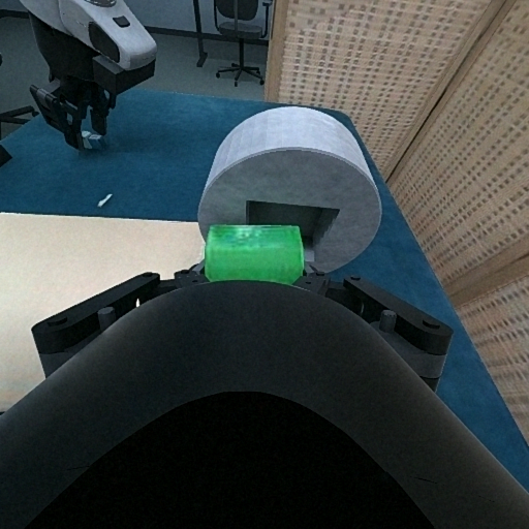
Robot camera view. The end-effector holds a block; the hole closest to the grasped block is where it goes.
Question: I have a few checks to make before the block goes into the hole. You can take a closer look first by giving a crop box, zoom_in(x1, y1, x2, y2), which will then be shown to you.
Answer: zoom_in(140, 90, 380, 330)
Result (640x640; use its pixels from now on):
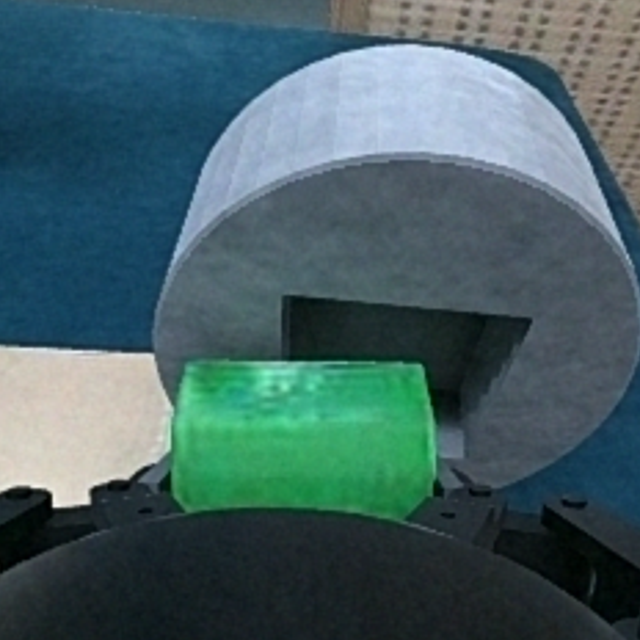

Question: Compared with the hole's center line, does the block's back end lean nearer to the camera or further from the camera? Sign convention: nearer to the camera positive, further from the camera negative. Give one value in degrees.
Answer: 9

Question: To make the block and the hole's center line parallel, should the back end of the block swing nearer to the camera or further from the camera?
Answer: Further

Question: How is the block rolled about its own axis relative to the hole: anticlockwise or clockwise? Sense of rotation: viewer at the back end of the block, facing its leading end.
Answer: Anticlockwise

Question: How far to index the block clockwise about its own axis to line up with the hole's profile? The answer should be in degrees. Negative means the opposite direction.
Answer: 3

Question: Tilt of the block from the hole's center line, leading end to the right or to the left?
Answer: Left

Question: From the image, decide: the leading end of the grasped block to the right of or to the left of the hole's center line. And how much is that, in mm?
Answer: 24.1 mm left

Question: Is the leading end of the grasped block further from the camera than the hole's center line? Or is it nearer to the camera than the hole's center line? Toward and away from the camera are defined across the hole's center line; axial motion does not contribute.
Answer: Further

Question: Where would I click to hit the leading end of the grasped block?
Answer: [305, 443]

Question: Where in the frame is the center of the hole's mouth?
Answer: [388, 389]

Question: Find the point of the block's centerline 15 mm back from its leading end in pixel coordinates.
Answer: [305, 479]

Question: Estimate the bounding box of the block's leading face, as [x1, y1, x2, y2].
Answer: [186, 358, 422, 507]

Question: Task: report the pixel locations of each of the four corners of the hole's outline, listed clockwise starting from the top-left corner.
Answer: [281, 294], [533, 318], [466, 459], [279, 443]

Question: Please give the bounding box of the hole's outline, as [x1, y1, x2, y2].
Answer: [279, 294, 533, 459]

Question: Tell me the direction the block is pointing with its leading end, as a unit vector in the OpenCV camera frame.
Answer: [-0.02, -0.72, 0.70]

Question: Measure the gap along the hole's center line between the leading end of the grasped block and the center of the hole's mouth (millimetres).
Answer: 10.4

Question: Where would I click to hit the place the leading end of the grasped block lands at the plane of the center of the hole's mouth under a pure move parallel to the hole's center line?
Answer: [308, 416]

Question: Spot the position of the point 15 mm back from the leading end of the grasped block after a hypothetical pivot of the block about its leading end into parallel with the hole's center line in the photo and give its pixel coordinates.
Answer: [302, 484]
